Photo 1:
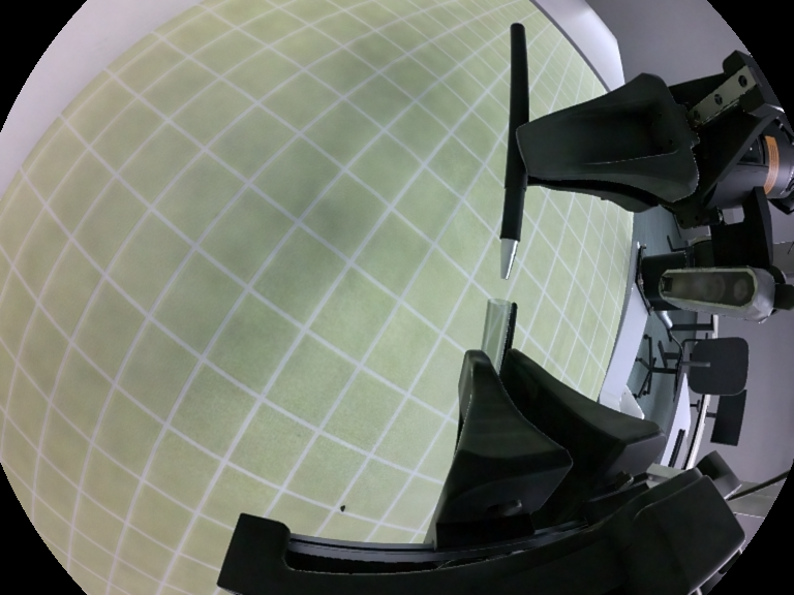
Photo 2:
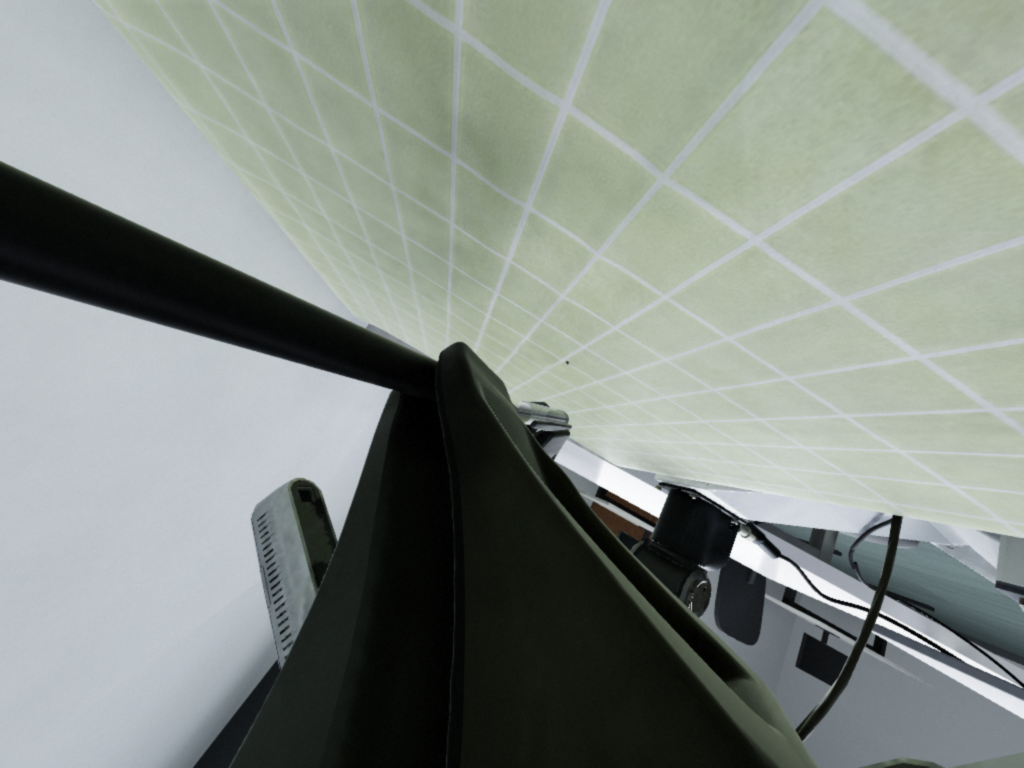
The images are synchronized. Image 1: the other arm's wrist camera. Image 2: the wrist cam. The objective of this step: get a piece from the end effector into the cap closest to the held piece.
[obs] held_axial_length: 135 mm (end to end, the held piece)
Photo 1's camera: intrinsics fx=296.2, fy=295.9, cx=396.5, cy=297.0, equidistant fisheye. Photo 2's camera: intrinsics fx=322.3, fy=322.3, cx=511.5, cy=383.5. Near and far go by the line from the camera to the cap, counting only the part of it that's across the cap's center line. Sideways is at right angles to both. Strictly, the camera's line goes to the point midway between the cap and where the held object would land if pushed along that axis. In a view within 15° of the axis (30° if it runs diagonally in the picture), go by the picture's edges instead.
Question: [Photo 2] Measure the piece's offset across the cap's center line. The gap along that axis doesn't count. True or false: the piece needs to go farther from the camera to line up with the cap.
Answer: True
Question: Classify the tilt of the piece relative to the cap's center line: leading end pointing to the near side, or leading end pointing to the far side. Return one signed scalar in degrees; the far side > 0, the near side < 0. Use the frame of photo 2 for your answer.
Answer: 10
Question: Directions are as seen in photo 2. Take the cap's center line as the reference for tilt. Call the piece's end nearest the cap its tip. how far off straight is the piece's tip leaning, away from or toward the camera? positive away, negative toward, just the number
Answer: +10°
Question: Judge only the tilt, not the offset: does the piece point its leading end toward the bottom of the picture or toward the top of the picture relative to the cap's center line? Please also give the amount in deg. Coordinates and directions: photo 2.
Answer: Down, 4 degrees
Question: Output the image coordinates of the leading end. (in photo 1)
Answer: x=504, y=279
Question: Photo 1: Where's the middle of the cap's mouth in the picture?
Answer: x=499, y=301
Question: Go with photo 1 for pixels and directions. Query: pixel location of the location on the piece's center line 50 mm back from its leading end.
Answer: x=517, y=160
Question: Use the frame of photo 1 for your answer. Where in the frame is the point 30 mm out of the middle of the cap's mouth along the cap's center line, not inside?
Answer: x=507, y=224
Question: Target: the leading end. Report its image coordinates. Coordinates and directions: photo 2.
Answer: x=514, y=410
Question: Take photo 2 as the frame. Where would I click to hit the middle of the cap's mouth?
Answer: x=522, y=412
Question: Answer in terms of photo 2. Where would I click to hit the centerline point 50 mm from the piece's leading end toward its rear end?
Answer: x=448, y=386
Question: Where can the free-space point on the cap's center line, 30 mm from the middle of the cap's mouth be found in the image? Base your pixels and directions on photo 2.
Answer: x=479, y=405
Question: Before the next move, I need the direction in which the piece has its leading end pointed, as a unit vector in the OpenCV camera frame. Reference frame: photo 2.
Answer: [0.35, 0.20, 0.92]
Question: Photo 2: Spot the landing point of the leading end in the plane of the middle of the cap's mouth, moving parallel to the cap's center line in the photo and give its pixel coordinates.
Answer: x=525, y=412
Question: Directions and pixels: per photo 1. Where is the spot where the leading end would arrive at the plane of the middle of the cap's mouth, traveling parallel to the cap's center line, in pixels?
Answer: x=501, y=301
